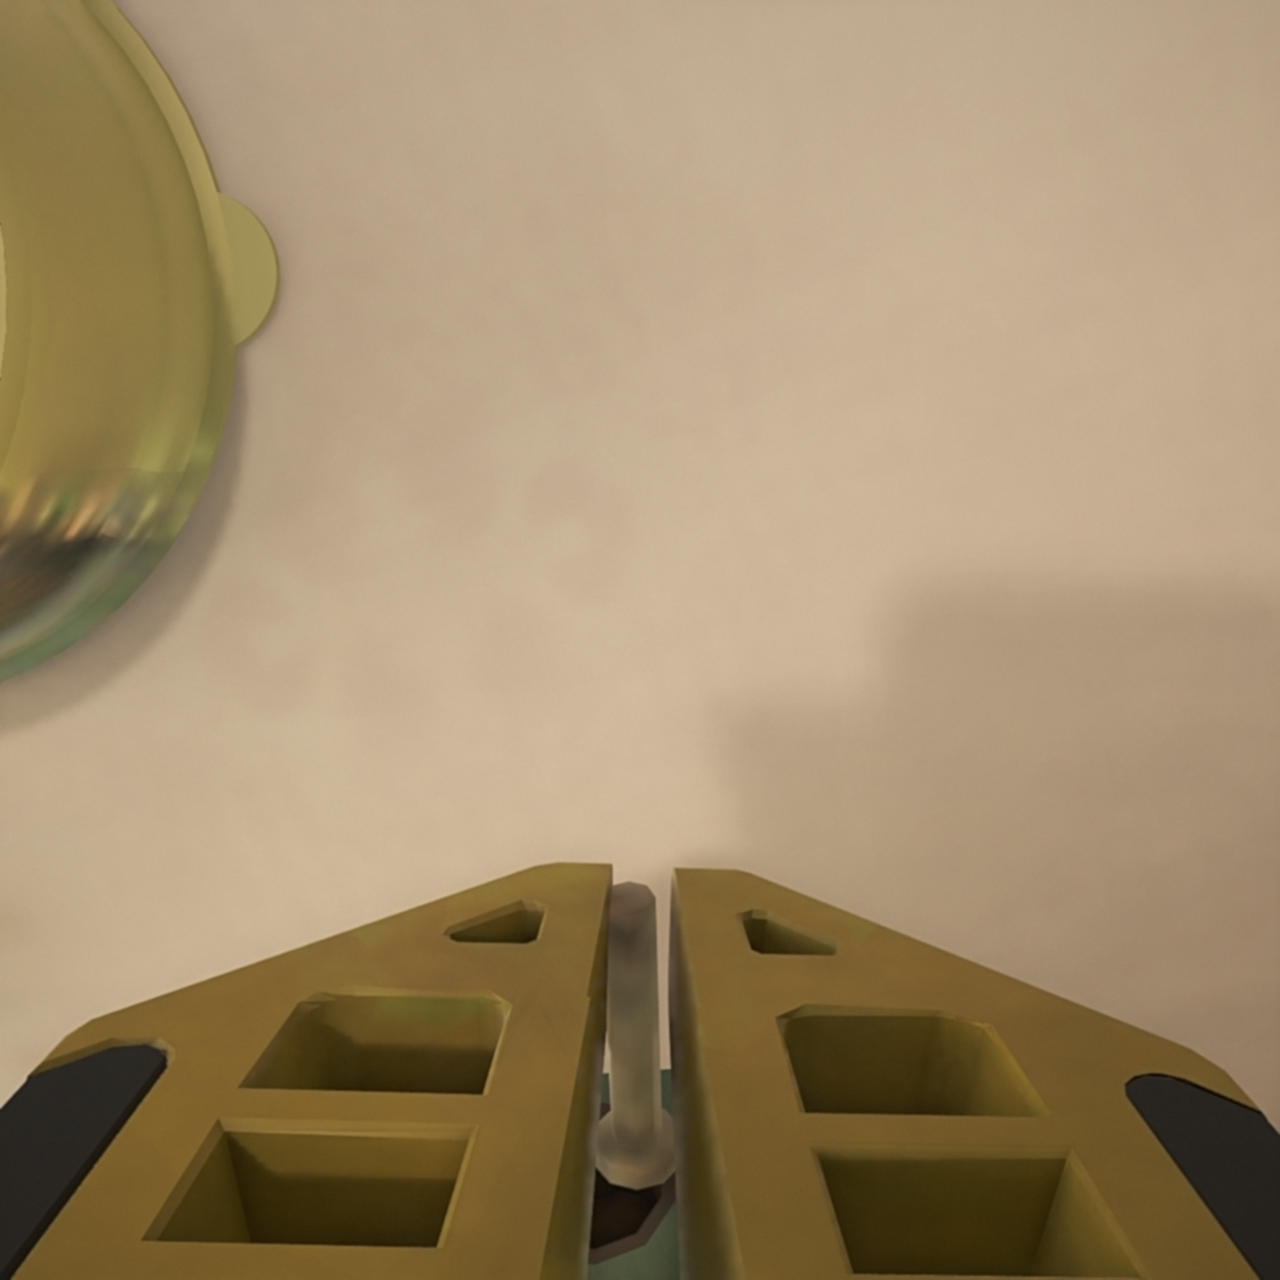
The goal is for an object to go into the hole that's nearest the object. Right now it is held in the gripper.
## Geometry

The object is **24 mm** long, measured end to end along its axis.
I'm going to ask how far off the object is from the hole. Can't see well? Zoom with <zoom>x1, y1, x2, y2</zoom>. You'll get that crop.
<zoom>340, 770, 850, 1280</zoom>
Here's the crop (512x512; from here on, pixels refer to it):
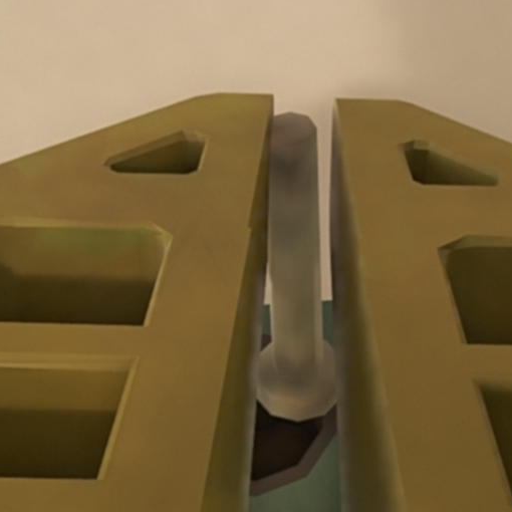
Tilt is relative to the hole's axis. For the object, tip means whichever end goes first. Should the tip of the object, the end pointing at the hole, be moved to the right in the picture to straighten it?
Yes
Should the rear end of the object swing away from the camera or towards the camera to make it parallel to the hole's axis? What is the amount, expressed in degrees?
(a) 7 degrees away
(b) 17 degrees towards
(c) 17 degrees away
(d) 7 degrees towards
b
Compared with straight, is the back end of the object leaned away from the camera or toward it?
Away from the camera
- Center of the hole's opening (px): (256, 411)
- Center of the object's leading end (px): (299, 387)
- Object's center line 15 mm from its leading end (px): (293, 230)
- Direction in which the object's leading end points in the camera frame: [0.03, 0.91, 0.42]
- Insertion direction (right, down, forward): [0.12, 0.71, 0.69]
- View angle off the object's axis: 44 degrees
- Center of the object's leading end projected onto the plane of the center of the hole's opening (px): (304, 407)
